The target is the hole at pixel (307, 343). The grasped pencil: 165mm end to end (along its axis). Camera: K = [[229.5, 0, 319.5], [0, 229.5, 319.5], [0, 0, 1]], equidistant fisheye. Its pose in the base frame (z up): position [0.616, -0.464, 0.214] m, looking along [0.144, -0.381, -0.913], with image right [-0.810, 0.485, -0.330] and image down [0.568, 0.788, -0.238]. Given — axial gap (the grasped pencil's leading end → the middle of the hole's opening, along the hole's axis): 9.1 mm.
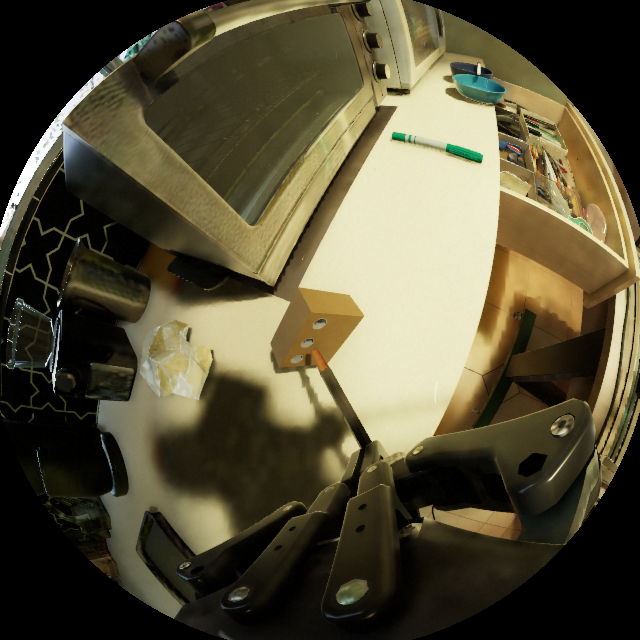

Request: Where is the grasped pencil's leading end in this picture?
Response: [312, 347]
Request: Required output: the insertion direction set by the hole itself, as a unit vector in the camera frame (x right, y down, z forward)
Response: [-0.39, -0.71, 0.59]
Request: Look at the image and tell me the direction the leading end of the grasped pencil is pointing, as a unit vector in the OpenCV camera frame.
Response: [-0.44, -0.74, 0.52]
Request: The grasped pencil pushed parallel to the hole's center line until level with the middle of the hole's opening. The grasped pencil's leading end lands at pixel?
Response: [307, 337]
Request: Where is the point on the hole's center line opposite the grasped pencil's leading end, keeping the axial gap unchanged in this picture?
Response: [312, 353]
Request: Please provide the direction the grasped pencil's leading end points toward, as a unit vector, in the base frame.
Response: [0.01, -0.99, -0.15]
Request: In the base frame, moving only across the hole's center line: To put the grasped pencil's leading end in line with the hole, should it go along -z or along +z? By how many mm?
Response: -z, 5.7 mm
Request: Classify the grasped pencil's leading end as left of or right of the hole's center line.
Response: Right
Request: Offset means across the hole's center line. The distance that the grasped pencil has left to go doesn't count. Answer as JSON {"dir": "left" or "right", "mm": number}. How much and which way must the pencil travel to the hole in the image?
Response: {"dir": "left", "mm": 1.8}
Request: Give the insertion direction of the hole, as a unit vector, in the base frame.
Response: [0.00, -0.97, -0.24]
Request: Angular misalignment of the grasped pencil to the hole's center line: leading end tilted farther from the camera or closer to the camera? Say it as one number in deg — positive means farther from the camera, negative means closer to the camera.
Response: -4.6
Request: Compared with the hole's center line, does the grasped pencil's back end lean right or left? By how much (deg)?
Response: Right, 1.8°
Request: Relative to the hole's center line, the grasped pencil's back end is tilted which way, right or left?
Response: Right
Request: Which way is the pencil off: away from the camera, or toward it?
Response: toward
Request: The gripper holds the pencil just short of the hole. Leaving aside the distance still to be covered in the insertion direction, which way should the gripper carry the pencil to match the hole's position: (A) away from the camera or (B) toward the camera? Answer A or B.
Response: A
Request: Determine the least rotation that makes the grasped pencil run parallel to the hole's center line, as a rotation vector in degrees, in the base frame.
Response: [5, 0, 0]
